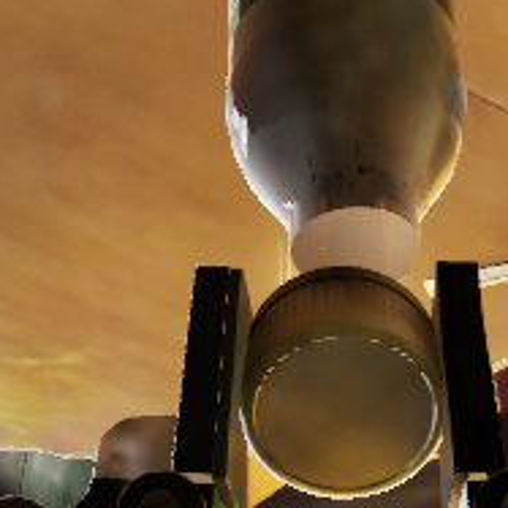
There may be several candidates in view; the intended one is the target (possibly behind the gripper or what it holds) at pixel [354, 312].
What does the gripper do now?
Tilt the held item's rear end 29 degrees farther from the camera, pivoting on its leading end. Move the held item 2.6 mm right. Then slide it straight on.
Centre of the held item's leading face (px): [341, 355]
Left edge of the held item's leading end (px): [243, 358]
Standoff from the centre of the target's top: 9.1 mm
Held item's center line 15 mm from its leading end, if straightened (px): [345, 430]
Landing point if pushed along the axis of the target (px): [339, 313]
